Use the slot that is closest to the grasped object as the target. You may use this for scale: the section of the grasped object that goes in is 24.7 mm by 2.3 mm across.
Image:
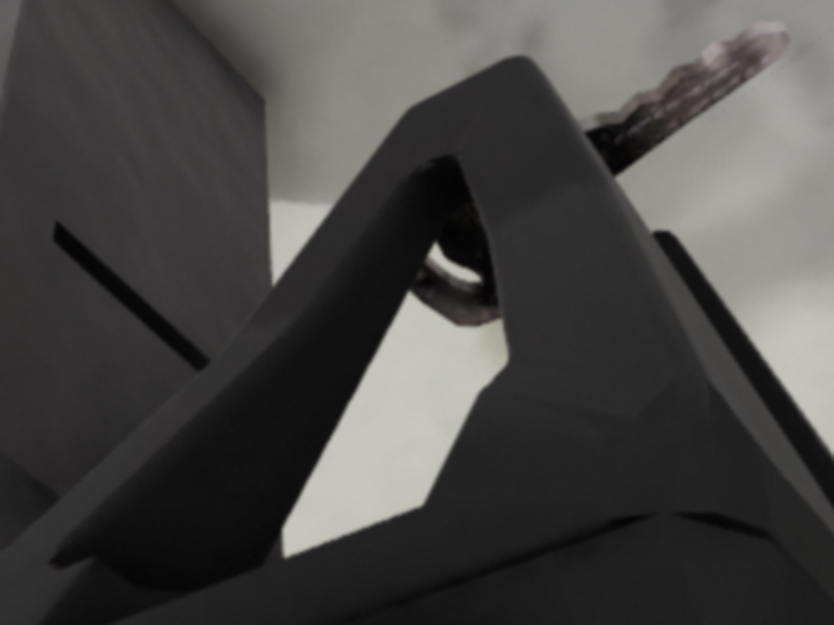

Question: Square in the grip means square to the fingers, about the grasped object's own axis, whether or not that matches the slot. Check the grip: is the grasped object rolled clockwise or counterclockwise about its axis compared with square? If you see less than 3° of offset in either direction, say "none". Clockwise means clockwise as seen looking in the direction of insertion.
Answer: none

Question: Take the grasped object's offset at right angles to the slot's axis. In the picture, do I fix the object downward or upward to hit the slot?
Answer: Fix it upward in the picture.

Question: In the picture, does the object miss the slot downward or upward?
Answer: It misses downward in the picture.

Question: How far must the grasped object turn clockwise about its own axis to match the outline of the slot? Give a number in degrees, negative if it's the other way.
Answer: +1

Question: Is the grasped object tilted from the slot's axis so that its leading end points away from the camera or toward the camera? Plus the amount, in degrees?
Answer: Toward, 1°

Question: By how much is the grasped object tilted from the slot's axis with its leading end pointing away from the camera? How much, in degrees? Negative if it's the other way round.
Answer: -1

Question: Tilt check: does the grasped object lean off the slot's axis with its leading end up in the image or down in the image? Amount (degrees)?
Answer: Down, 1°

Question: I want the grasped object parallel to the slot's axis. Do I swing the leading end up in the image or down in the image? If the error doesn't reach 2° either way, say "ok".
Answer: ok
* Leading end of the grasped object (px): (402, 281)
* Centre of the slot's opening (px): (138, 306)
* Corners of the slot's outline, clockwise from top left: (55, 219), (215, 365), (215, 387), (52, 241)
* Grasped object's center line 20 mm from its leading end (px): (564, 175)
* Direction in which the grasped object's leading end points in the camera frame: [-0.81, 0.55, 0.19]
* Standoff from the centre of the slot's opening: 26 mm
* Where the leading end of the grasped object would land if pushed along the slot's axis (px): (196, 407)
